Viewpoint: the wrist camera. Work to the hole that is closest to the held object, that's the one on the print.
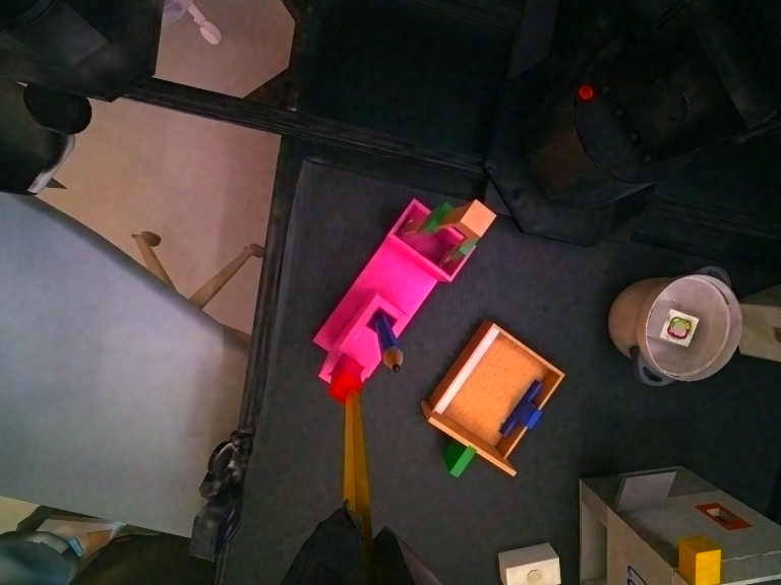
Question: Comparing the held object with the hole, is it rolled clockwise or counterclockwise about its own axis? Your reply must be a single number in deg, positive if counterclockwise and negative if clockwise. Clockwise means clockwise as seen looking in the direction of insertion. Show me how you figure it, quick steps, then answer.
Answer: Across its leading end, its midline runs from (338, 359) to (353, 370)
Matched to the hole, that would run from (338, 360) to (353, 369)
So it's rolled about 1° clockwise
Answer: -1
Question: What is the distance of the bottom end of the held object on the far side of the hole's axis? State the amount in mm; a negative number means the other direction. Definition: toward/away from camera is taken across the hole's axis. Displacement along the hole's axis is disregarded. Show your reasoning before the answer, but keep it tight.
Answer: Leading end at (346, 365), hole at (346, 370)
Gap along the axis ≈ 4.5 mm
Pushed straight in, it lands at (346, 363)
Its miss has a component of 7.2 px towards the camera
Scale that way ≈ 1.17 px/mm
Offset = 7.2 / 1.17 = 6.2 mm
Answer: -6.2
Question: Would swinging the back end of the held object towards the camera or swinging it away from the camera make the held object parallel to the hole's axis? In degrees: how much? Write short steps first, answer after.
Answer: If it were straight, the held object would be seen about 19° from end-on
It's seen about 14° from end-on
Its back end leans 19 - 14 = 5° towards the camera, so its leading end points away from the camera
Answer: 5° away
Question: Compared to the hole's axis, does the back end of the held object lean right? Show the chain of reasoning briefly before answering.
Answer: Leading end at (346, 365)
50 mm back along its center line: (345, 384)
If it were straight, that would be at (340, 390)
The difference has a component of 3.4 px right
At about 1.57 px/mm, that's 3.4 / 1.57 = 2.2 mm
Its back end leans asin(2.2 / 50) = 3° that way, so its leading end points left
Answer: Yes
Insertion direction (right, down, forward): [-0.09, -0.07, 0.99]
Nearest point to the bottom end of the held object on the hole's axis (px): (346, 372)
